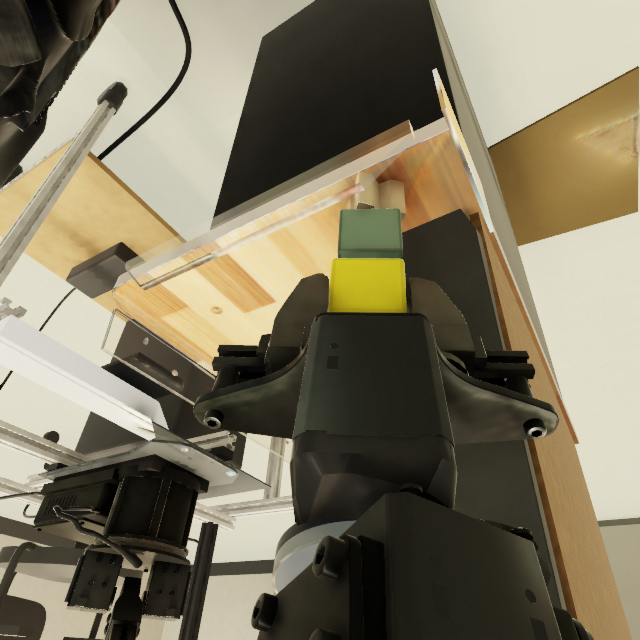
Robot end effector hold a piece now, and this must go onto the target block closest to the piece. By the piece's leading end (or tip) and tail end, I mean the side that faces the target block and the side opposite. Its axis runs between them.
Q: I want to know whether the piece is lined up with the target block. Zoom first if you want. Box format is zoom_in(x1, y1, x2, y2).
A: zoom_in(270, 200, 450, 380)
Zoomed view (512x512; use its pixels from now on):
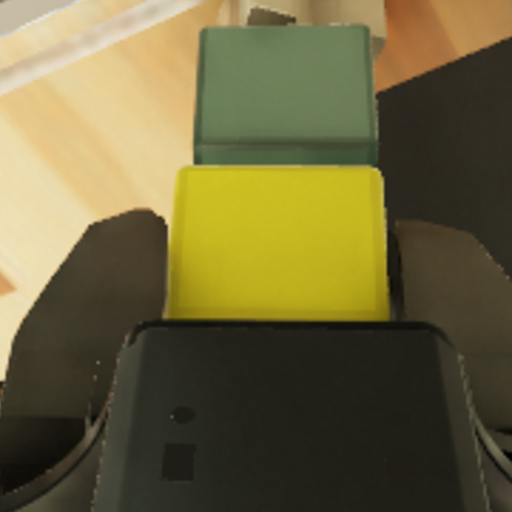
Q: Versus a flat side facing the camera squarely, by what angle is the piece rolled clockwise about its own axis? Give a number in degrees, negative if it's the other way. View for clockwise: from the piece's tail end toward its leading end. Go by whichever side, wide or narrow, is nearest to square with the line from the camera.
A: 1.0
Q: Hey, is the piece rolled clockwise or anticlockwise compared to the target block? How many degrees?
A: clockwise, 0.7°
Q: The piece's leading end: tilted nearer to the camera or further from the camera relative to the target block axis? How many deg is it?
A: further, 0.1°
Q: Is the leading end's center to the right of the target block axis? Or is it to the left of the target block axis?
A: left
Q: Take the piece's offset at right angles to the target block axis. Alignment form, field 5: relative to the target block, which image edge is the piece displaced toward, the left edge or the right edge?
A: Left edge
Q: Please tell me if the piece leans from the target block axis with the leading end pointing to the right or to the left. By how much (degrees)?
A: right, 0.5°
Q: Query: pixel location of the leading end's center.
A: (273, 300)
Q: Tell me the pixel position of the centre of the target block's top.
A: (283, 210)
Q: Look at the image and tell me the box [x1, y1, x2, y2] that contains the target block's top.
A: [190, 142, 380, 270]
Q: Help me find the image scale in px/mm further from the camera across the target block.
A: 4.2
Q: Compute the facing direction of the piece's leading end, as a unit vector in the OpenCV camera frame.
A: [0.07, -0.79, 0.62]
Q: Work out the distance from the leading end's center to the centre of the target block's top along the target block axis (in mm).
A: 19 mm
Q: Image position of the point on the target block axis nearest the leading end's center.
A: (284, 297)
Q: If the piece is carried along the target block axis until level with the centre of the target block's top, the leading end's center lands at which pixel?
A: (273, 213)
